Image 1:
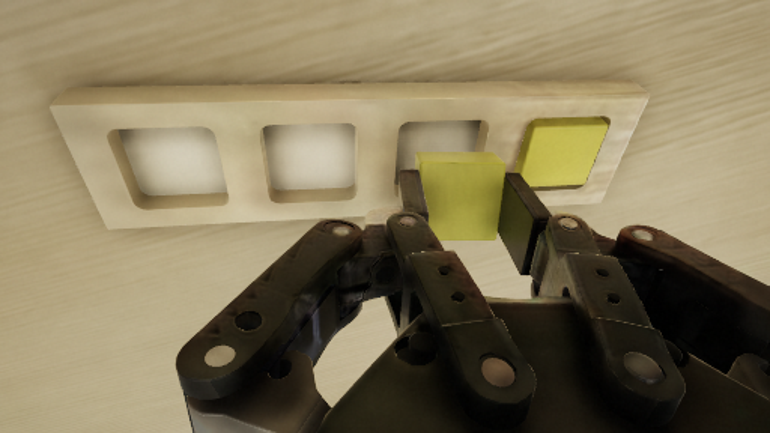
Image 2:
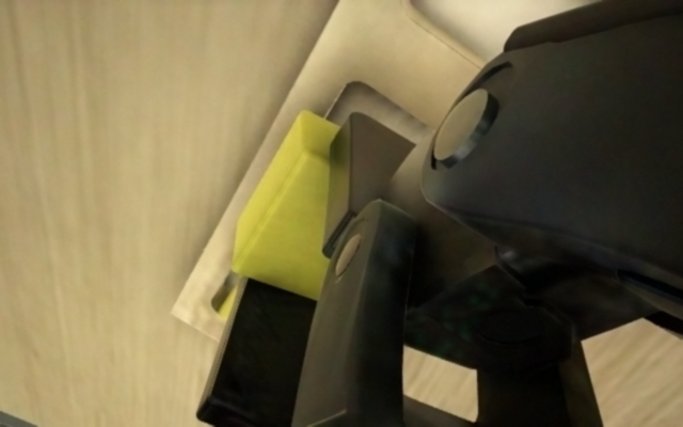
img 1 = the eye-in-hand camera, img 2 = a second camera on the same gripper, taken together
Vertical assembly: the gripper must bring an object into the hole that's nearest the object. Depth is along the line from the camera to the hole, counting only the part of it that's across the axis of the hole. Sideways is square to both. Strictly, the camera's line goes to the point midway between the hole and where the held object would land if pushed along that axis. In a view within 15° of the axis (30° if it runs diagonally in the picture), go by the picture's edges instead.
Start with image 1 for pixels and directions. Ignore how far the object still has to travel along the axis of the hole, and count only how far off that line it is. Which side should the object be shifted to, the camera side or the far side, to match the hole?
The camera side, 8 mm.

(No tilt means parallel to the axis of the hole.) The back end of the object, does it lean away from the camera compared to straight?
No

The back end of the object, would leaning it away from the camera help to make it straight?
Yes
